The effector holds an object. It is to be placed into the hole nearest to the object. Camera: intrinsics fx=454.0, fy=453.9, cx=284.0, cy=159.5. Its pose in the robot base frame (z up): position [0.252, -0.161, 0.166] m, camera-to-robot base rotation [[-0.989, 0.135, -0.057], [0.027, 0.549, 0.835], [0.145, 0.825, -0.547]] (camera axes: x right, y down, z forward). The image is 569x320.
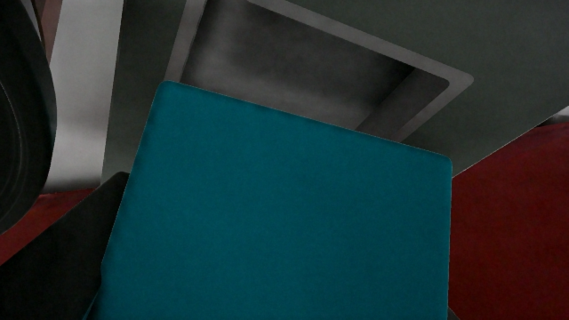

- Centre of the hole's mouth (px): (285, 111)
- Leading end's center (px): (275, 165)
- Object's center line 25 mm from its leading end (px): (243, 316)
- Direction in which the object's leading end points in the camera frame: [0.19, -0.91, 0.37]
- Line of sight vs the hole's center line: 52°
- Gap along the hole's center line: 1.44 cm
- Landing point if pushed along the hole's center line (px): (288, 101)
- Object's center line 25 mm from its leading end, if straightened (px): (247, 312)
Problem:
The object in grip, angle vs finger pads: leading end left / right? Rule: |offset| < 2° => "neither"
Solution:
neither
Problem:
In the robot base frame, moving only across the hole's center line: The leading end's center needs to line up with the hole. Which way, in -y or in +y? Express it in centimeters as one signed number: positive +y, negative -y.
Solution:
0.30
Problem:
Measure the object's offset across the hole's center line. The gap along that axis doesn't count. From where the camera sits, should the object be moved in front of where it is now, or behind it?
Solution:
behind
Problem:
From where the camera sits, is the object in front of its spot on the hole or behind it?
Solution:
in front
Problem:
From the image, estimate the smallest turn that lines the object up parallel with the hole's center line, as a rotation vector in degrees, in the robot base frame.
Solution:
[10, -3, -3]
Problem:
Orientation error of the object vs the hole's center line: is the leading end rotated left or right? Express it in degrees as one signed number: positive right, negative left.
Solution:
1
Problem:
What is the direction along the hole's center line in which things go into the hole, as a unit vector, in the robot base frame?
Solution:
[-0.30, 0.00, -0.96]
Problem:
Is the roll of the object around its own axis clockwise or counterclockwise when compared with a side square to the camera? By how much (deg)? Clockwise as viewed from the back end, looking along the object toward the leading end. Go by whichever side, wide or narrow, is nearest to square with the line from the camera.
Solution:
Clockwise, 9°
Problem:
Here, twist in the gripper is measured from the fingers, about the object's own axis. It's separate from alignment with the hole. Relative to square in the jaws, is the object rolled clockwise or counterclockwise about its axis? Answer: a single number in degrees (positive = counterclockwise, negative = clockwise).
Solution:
6
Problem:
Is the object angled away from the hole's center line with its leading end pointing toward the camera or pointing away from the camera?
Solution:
Toward
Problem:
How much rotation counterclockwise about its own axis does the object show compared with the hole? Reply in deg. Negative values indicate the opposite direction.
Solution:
6
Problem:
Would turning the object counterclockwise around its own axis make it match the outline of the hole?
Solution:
No
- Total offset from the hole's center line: 0.31 cm
